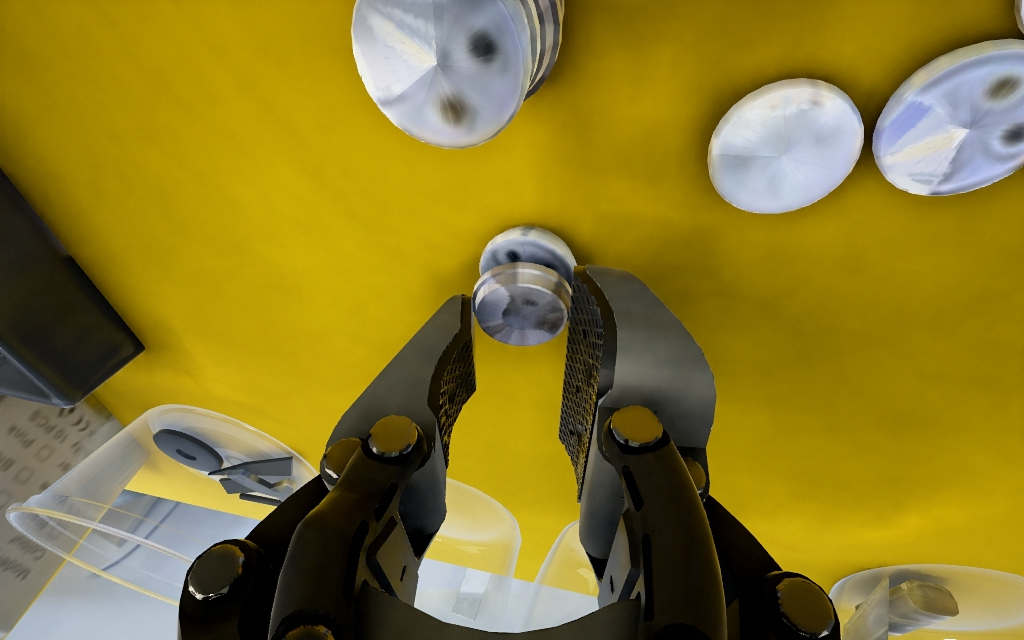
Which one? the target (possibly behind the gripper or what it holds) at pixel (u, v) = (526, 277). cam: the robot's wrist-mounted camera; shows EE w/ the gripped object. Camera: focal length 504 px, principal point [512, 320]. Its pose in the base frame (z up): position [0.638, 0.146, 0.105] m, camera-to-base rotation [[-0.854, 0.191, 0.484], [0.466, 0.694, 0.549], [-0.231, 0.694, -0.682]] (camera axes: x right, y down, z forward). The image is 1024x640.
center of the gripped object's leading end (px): [522, 298]
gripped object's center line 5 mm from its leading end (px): [521, 312]
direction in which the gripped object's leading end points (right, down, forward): [0.05, -0.74, 0.68]
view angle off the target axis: 42°
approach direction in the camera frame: [0.23, -0.69, 0.68]
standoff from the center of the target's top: 4 mm
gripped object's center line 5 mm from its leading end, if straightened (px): [518, 311]
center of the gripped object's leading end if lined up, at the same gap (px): [523, 287]
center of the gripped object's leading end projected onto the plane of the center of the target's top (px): [525, 289]
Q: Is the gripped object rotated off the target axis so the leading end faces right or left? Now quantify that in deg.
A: left, 11°
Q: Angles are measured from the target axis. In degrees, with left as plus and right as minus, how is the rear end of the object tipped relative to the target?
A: -11°
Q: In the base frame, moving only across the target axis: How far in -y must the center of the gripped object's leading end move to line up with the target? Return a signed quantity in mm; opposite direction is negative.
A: 3
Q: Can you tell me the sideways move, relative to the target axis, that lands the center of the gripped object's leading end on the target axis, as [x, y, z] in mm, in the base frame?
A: [-2.1, -3.3, 0.0]
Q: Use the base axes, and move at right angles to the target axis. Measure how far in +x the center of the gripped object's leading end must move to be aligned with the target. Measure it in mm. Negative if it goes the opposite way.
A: -2
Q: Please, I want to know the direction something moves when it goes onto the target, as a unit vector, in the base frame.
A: [0.00, 0.00, -1.00]
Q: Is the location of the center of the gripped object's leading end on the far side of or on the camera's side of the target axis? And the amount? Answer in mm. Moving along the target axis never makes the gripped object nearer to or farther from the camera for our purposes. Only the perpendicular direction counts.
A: far side, 4 mm
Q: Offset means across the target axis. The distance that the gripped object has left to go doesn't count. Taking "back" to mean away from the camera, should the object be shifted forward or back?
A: forward
